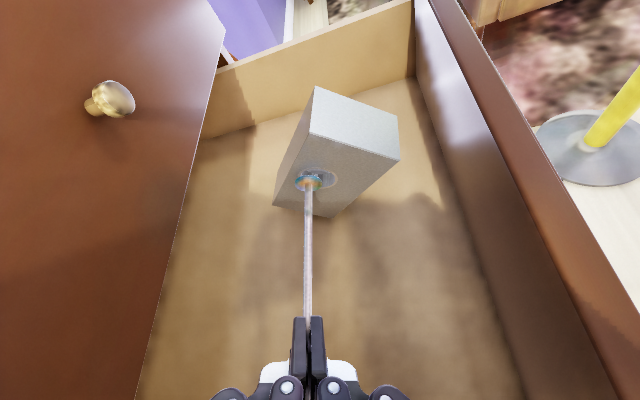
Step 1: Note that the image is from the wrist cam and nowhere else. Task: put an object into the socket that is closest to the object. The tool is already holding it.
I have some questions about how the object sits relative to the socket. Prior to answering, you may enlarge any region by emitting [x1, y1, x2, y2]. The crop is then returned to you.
[230, 120, 410, 300]
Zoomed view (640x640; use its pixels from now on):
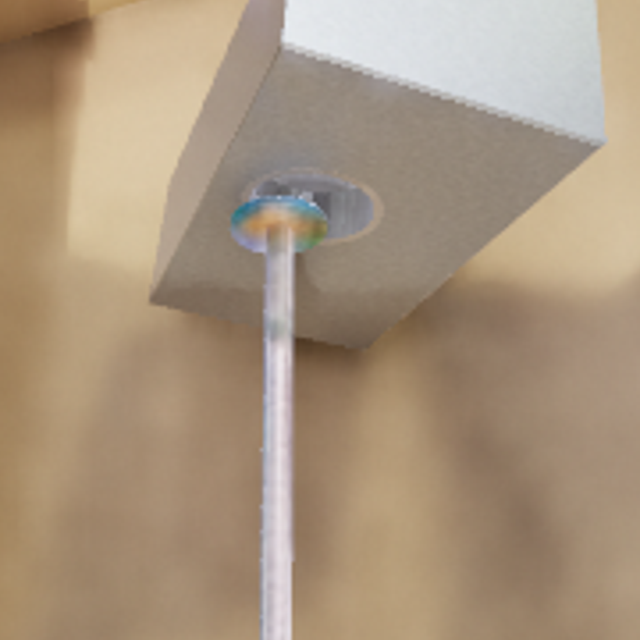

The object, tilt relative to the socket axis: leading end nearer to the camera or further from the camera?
further

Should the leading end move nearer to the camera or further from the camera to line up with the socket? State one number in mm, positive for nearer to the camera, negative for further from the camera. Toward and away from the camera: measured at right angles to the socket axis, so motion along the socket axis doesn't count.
+0.5

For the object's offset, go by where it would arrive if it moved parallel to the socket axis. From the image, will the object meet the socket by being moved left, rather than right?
No

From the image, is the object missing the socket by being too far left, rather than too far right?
Yes

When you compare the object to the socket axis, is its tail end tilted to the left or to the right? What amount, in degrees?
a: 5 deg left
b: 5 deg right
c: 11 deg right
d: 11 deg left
b
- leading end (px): (279, 222)
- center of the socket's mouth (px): (312, 208)
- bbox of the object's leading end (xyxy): [229, 194, 328, 247]
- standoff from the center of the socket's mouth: 3.5 mm
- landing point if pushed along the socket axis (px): (280, 206)
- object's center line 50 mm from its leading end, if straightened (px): (251, 477)
